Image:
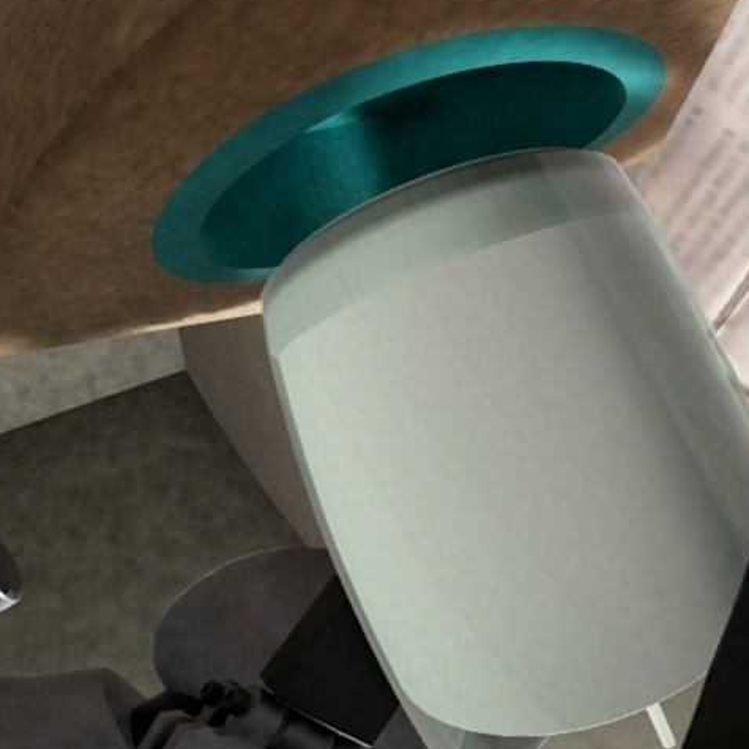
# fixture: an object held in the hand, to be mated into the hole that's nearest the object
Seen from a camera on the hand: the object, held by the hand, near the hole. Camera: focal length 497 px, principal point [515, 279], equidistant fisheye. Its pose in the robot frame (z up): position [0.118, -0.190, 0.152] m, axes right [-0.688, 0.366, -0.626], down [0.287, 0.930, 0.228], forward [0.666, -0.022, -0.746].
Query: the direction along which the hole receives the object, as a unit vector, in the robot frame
[0.00, -1.00, 0.00]
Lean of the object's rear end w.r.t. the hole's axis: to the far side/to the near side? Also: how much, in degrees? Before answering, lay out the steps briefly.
If it were straight, the object would be seen about 81° from end-on
It's seen about 76° from end-on
Its rear end leans 81 - 76 = 5° to the near side, so its leading end points to the far side
Final answer: 5° to the near side
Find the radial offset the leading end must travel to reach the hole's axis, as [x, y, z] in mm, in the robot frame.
[0.3, 0.0, 0.3]
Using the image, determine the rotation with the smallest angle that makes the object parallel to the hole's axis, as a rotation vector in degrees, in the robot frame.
[-4, 0, -4]
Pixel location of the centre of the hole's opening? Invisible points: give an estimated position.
[419, 186]
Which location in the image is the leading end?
[441, 239]
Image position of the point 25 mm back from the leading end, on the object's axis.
[508, 405]
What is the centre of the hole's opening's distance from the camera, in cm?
7.2 cm
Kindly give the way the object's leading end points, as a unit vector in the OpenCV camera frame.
[-0.38, -0.92, 0.12]
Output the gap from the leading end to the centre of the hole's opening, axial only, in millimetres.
8.4
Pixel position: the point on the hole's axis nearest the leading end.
[439, 240]
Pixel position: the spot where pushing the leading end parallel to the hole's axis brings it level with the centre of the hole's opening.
[421, 185]
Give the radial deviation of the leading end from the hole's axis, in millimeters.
0.4
